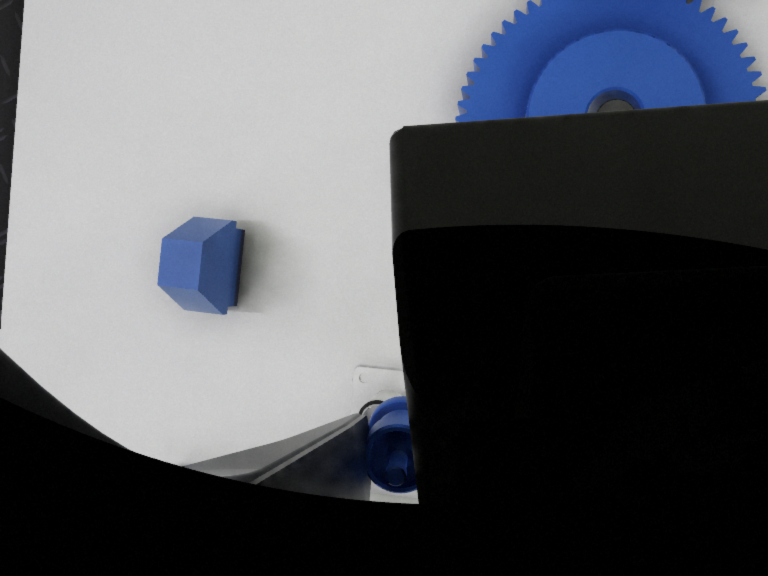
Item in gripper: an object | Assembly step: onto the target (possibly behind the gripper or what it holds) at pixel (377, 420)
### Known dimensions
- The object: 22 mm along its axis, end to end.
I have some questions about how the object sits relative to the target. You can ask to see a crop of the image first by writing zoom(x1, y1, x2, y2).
zoom(330, 330, 510, 510)
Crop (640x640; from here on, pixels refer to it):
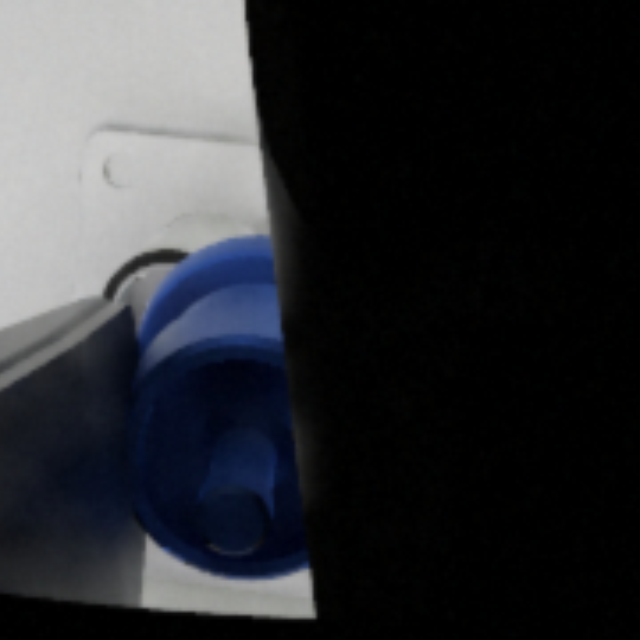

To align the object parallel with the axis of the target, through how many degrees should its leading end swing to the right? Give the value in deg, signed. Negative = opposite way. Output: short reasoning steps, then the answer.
Leading end at (263,353)
20 mm back along its center line: (236,501)
If it were straight, that would be at (209,438)
The difference has a component of 26.4 px to the right
At about 20.03 px/mm, that's 26.4 / 20.03 = 1.3 mm
Its tail end leans asin(1.3 / 20) = 4° that way, so its leading end points to the left
=> 4

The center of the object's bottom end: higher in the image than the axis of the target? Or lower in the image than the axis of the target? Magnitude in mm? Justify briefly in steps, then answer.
Leading end at (263,353), target at (167,322)
Gap along the axis ≈ 1.2 mm
Pushed straight on, it lands at (266,349)
Its miss has a component of 23.6 px toward the bottom of the picture
Scale that way ≈ 17.21 px/mm
Offset = 23.6 / 17.21 = 1.4 mm
=> Lower, 1.4 mm

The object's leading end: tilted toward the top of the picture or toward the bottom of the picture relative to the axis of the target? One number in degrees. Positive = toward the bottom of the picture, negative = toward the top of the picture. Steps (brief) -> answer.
Leading end at (263,353)
20 mm back along its center line: (236,501)
If it were straight, that would be at (209,438)
The difference has a component of 63.8 px toward the bottom of the picture
At about 20.2 px/mm, that's 63.8 / 20.2 = 3.2 mm
Its tail end leans asin(3.2 / 20) = 9° that way, so its leading end points toward the top of the picture
=> -9
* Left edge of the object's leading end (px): (137,352)
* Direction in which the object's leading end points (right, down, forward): [0.10, -0.17, 0.98]
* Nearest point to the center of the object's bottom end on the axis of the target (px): (163,326)
